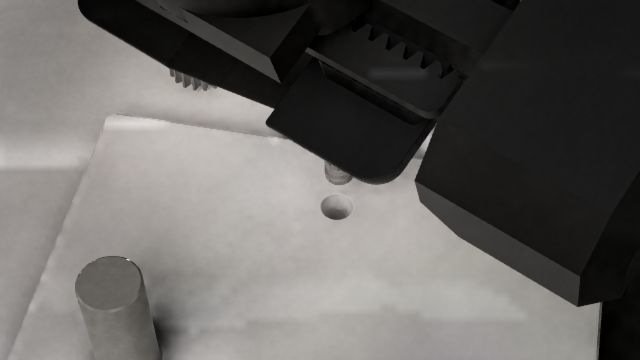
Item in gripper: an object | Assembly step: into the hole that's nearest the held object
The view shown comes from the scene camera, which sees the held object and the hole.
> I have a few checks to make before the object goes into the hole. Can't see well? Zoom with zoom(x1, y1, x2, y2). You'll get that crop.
zoom(270, 140, 380, 250)
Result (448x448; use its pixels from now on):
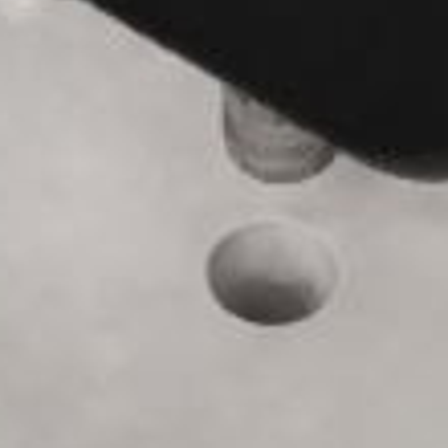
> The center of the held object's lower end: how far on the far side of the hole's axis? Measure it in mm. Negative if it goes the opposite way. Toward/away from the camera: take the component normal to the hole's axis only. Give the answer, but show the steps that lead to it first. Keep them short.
Leading end at [282, 137], hole at [272, 270]
Gap along the axis ≈ 12.6 mm
Pushed straight in, it lands at [281, 248]
Its miss has a component of 22.4 px away from the camera
Scale that way ≈ 11.43 px/mm
Offset = 22.4 / 11.43 = 2.0 mm
Answer: 2.0
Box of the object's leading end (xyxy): [222, 90, 342, 184]
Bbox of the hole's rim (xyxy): [208, 219, 336, 322]
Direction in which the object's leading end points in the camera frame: [0.01, 0.62, 0.78]
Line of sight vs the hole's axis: 37 degrees
